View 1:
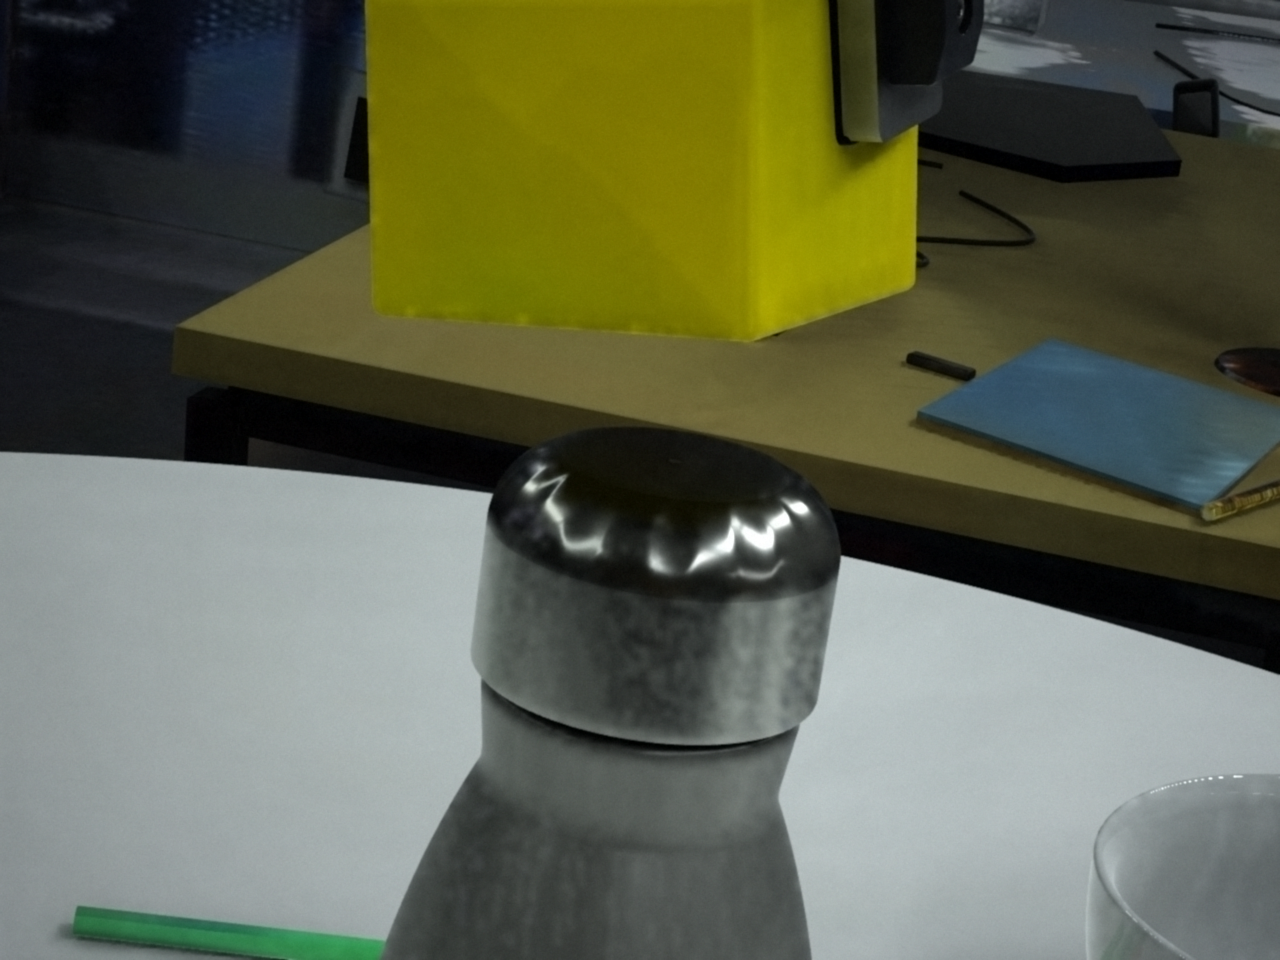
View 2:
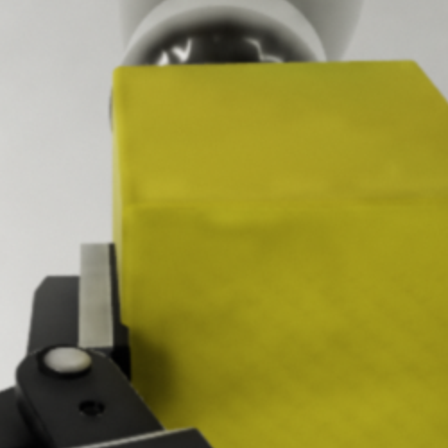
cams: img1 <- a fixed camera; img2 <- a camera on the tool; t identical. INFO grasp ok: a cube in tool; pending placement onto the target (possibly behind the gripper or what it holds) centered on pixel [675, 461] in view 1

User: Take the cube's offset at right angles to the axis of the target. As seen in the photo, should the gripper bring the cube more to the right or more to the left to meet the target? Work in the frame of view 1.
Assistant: It should bring it more to the right.

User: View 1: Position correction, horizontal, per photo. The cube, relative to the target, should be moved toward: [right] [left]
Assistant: Right

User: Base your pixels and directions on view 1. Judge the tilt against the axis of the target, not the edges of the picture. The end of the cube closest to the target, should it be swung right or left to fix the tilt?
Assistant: It should be swung left.

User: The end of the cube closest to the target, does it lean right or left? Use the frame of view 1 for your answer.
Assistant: It leans right.

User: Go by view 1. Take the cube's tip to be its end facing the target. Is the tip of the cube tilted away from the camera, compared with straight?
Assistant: No

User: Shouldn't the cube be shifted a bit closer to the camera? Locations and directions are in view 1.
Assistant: Yes
